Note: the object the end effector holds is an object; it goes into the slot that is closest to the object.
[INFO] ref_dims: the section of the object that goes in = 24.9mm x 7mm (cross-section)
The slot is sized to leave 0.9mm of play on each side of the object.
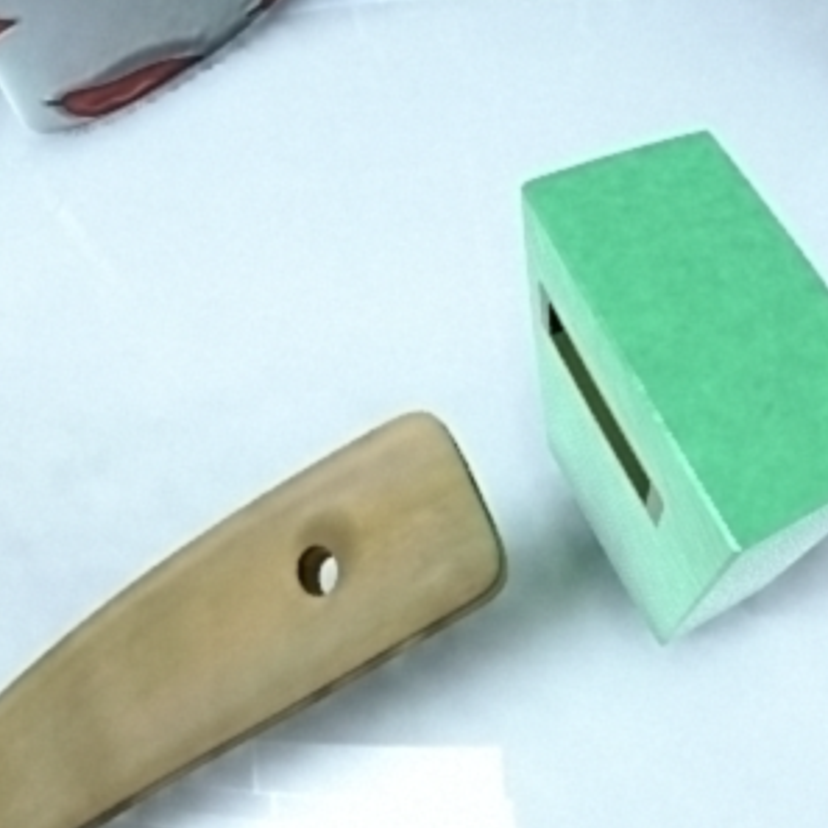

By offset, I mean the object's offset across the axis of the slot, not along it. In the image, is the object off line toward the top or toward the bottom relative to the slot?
Toward the bottom

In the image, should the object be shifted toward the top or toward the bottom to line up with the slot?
Toward the top

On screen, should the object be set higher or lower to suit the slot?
higher

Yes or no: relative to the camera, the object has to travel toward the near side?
Yes

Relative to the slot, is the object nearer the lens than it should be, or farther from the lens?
Farther

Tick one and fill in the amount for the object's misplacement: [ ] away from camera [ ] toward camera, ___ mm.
Away from camera, 5 mm

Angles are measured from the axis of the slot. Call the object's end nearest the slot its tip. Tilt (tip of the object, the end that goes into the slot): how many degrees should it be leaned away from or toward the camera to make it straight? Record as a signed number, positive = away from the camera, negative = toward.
2.0°
